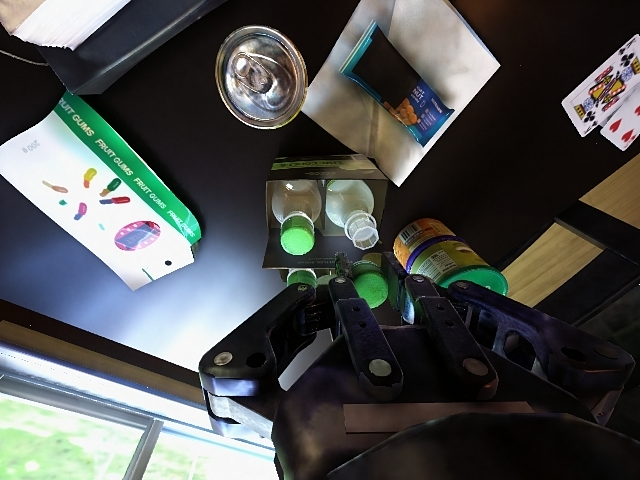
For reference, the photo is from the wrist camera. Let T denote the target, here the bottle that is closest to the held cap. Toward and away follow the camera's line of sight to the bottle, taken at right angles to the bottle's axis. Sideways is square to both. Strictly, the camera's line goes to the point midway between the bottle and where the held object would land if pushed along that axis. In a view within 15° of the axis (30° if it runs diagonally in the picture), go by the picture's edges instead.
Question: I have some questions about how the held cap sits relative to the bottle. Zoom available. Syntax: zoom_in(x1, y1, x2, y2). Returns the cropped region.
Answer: zoom_in(310, 190, 430, 310)
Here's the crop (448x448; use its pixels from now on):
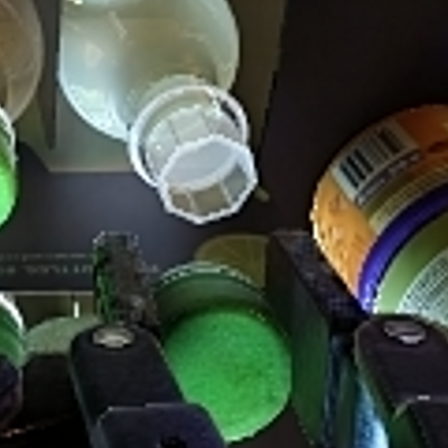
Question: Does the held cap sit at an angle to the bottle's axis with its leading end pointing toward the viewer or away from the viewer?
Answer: away
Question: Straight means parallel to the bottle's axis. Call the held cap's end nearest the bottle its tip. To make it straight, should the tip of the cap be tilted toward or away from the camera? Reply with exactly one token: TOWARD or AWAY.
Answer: TOWARD
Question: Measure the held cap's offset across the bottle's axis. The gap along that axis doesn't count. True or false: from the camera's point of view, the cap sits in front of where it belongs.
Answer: False
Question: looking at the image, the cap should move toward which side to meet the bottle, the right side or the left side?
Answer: the right side
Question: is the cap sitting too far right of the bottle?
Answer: no
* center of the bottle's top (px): (207, 179)
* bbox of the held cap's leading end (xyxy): [126, 262, 273, 400]
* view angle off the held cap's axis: 23.5°
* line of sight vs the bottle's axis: 32.6°
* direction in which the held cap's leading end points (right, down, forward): [-0.01, -0.22, 0.97]
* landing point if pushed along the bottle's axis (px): (160, 223)
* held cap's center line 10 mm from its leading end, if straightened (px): (213, 370)
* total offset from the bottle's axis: 13.4 mm
